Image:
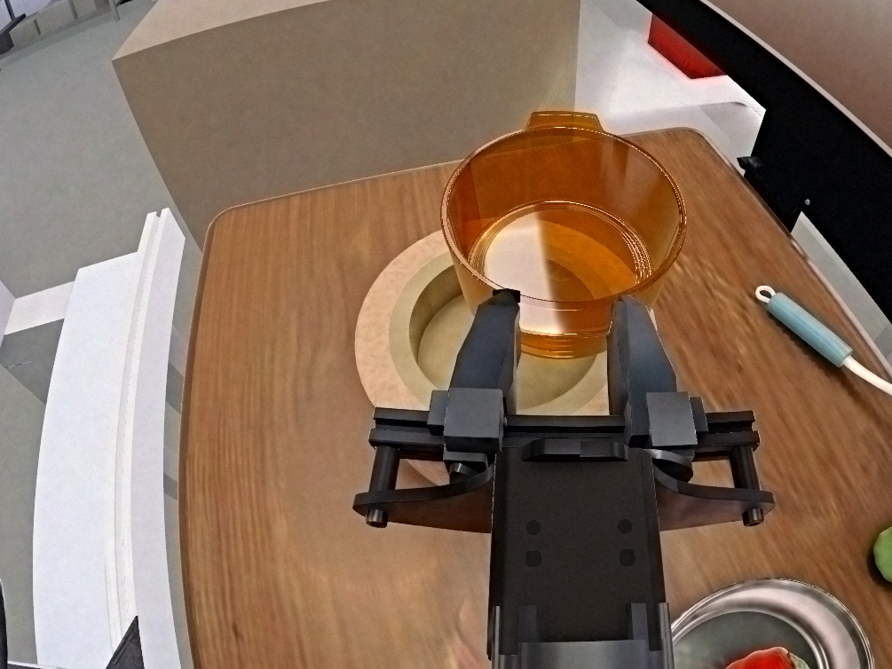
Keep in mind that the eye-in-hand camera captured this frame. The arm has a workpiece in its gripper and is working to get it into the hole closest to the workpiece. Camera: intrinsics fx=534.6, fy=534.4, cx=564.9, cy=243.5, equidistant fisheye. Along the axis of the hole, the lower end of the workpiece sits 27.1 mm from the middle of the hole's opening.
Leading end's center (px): [559, 271]
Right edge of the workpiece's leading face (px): [656, 272]
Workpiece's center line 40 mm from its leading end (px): [564, 202]
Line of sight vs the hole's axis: 35 degrees
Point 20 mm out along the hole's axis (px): [503, 294]
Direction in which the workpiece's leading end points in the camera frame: [-0.05, 0.62, 0.78]
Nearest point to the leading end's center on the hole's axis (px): [503, 283]
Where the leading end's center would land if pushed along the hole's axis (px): [556, 312]

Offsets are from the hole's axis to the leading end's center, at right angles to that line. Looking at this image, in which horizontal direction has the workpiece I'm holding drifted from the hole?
To the right.

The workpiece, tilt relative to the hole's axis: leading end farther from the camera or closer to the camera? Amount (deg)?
Farther, 5 degrees

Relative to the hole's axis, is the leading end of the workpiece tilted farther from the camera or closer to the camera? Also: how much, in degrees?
Farther, 5 degrees

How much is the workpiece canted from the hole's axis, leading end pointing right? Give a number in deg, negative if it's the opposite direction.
1

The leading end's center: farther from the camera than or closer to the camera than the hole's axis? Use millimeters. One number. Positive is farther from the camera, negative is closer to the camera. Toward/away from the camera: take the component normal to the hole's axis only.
6.3
